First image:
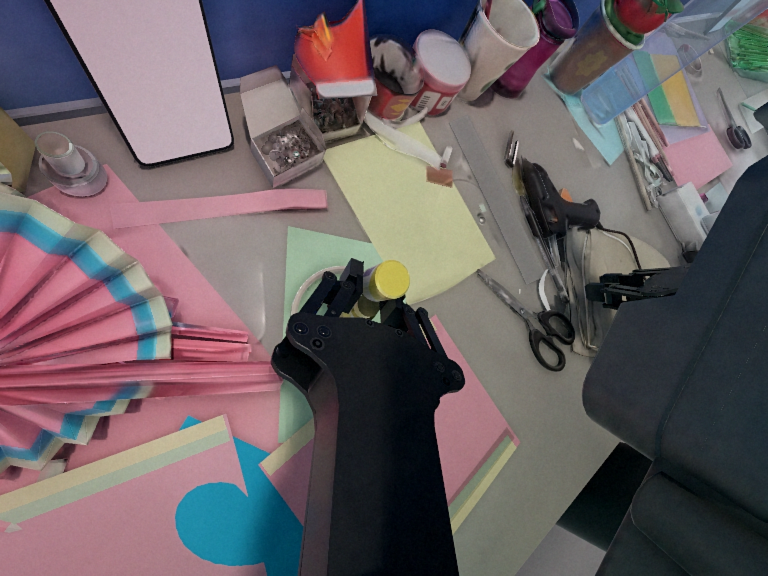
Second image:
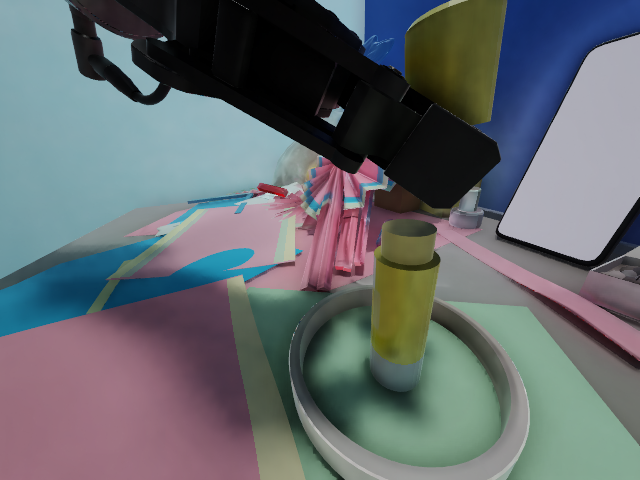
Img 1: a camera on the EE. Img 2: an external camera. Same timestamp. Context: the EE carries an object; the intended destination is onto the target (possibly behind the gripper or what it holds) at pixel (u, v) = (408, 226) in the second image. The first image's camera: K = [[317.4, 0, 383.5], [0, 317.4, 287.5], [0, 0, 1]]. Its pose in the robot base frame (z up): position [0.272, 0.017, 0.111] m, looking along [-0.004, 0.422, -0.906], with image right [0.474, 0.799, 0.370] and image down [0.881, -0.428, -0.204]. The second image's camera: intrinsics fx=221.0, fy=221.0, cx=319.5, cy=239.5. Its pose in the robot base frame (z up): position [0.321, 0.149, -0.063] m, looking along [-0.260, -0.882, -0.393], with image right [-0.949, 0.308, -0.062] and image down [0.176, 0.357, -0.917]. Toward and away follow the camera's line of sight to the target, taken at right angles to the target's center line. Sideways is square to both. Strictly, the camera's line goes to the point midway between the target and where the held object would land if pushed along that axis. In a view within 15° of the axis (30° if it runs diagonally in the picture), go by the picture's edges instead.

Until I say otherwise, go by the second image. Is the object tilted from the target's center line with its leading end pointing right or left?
right
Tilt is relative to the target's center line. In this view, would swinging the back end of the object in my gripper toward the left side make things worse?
Yes
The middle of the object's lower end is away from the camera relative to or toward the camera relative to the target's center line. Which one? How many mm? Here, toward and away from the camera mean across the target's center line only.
away, 7 mm
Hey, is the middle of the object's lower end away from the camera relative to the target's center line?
yes
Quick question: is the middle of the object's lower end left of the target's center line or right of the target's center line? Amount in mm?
right, 6 mm
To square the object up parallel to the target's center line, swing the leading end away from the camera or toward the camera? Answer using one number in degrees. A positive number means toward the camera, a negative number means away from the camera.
+4
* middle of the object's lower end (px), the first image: (376, 284)
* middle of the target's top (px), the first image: (368, 304)
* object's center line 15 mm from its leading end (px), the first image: (386, 280)
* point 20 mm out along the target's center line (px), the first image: (379, 299)
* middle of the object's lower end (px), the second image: (444, 127)
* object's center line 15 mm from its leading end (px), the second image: (448, 62)
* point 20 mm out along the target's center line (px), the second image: (415, 160)
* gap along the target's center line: 28 mm
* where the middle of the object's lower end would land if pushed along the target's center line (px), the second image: (431, 221)
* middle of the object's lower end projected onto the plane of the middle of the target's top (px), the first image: (361, 293)
